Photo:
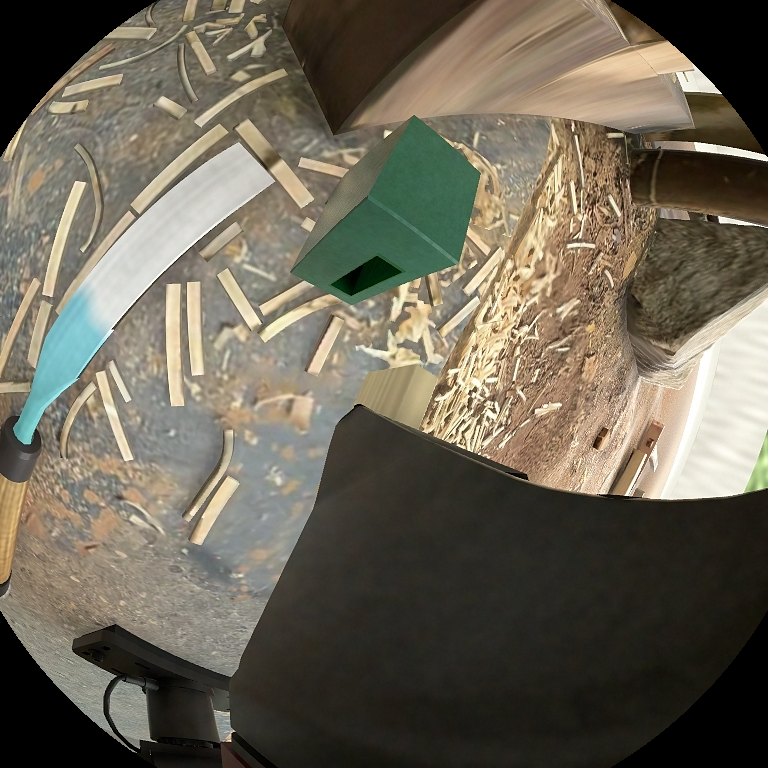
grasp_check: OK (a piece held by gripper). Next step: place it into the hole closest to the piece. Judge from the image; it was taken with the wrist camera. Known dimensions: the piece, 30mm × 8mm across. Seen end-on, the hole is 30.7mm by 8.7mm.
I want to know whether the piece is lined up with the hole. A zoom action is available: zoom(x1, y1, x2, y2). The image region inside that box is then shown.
zoom(280, 190, 540, 450)
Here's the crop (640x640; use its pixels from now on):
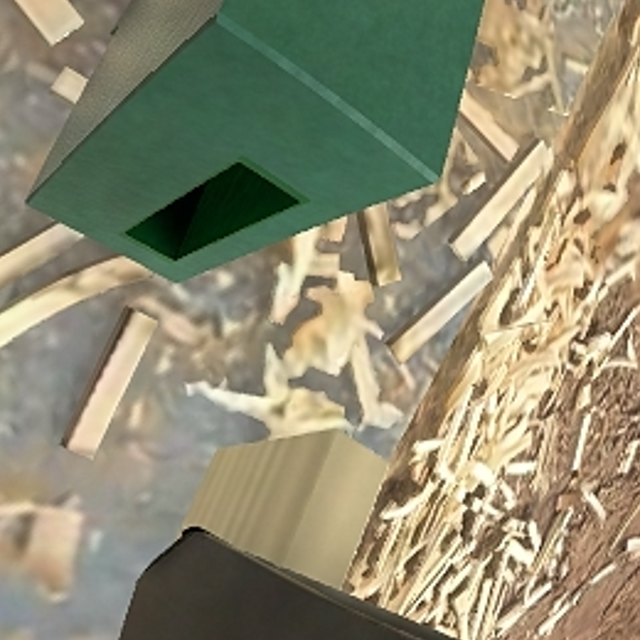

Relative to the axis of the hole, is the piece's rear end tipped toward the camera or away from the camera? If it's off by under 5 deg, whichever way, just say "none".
none

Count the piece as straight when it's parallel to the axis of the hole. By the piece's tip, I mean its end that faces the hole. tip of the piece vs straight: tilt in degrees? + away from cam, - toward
+4°

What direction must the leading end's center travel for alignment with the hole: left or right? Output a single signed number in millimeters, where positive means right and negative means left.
-20.3

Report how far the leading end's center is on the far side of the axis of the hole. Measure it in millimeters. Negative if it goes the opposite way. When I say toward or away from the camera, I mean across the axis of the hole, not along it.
5.4

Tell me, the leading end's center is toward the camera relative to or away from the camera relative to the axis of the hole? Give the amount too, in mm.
away, 5.4 mm

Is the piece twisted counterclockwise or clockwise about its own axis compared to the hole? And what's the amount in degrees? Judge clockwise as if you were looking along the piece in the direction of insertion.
counterclockwise, 6 deg

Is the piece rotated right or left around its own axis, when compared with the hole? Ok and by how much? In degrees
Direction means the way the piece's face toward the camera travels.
left, 6 deg

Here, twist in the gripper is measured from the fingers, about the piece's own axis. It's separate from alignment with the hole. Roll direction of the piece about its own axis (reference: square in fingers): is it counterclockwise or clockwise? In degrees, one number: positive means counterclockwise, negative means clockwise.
7

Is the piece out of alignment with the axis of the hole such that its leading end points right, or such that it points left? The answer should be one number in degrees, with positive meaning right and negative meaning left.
5
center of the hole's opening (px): (201, 218)
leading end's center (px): (293, 454)
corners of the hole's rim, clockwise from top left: (123, 233), (238, 161), (301, 202), (174, 261)
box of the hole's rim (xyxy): [123, 161, 301, 261]
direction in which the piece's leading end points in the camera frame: [0.39, -0.89, 0.24]
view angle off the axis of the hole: 63 deg
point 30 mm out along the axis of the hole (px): (115, 442)
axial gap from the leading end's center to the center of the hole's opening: 23.5 mm
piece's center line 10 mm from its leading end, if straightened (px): (268, 531)
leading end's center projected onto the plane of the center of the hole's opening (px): (345, 288)
